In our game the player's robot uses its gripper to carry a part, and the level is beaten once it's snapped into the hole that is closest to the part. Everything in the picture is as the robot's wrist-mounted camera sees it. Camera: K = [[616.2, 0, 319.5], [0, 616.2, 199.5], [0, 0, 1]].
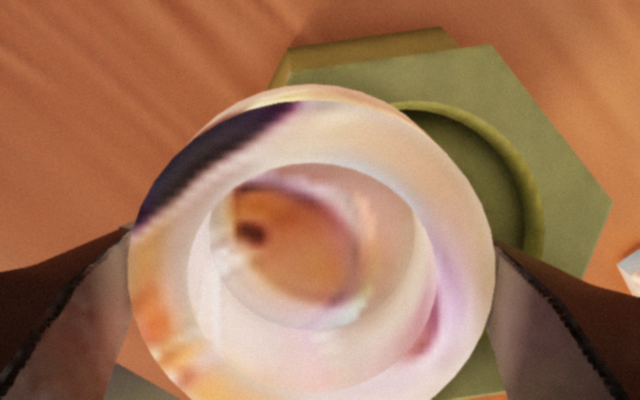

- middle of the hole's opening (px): (416,230)
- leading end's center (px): (312,236)
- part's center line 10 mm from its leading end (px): (312,259)
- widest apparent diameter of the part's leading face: 301 px
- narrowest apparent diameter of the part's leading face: 283 px
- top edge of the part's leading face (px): (312,84)
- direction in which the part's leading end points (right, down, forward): [-0.01, -0.28, 0.96]
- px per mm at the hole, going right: 5.1
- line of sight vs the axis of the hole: 10.0°
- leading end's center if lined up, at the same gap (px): (435,236)
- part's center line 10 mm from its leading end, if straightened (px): (312,240)
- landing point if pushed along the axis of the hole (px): (312,231)
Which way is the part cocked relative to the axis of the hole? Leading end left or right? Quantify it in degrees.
0.0°
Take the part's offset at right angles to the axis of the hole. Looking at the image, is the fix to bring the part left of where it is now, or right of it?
The fix is to bring it right.
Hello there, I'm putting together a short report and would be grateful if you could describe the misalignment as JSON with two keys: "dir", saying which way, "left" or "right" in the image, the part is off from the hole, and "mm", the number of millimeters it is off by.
{"dir": "left", "mm": 20.3}
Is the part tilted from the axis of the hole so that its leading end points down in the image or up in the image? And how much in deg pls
16.6° up
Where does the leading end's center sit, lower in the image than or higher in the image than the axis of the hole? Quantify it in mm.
0.1 mm lower
